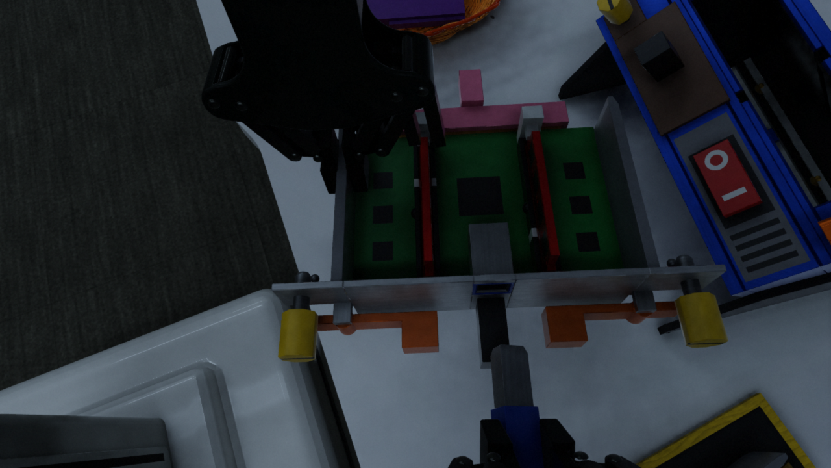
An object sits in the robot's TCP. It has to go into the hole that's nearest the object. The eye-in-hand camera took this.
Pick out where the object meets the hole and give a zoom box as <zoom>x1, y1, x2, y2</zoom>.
<zoom>360, 178, 650, 468</zoom>
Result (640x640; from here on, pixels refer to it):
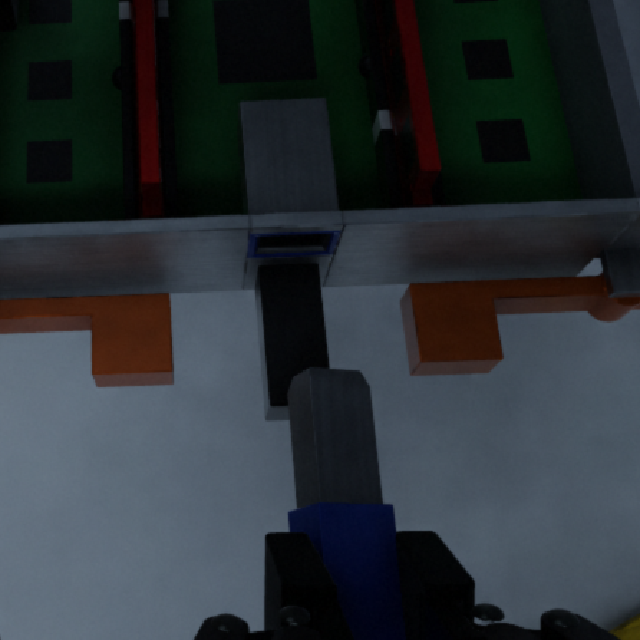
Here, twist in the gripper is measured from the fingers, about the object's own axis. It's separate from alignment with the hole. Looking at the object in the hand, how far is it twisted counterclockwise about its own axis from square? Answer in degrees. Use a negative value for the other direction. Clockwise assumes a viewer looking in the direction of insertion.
-16
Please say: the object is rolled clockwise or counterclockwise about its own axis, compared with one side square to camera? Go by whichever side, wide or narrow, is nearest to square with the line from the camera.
clockwise
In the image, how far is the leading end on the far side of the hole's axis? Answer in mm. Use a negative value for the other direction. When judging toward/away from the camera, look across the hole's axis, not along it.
-2
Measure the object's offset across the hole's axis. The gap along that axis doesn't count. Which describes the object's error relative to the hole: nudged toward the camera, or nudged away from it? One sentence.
It's nudged toward the camera.
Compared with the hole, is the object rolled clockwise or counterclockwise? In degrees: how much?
clockwise, 21°
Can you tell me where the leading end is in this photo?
(326, 373)
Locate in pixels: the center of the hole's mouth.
(293, 245)
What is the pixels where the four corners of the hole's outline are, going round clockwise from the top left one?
(260, 237), (330, 234), (324, 252), (257, 255)
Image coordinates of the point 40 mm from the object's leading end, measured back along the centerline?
(350, 617)
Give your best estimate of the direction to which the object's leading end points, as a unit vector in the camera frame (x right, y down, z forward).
[-0.01, -0.90, 0.45]
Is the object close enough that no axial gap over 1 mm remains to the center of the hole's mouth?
no
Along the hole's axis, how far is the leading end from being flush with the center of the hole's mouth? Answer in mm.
25 mm
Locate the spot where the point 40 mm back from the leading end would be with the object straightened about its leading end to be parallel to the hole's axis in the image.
(350, 617)
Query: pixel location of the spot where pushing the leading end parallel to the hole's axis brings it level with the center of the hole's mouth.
(313, 240)
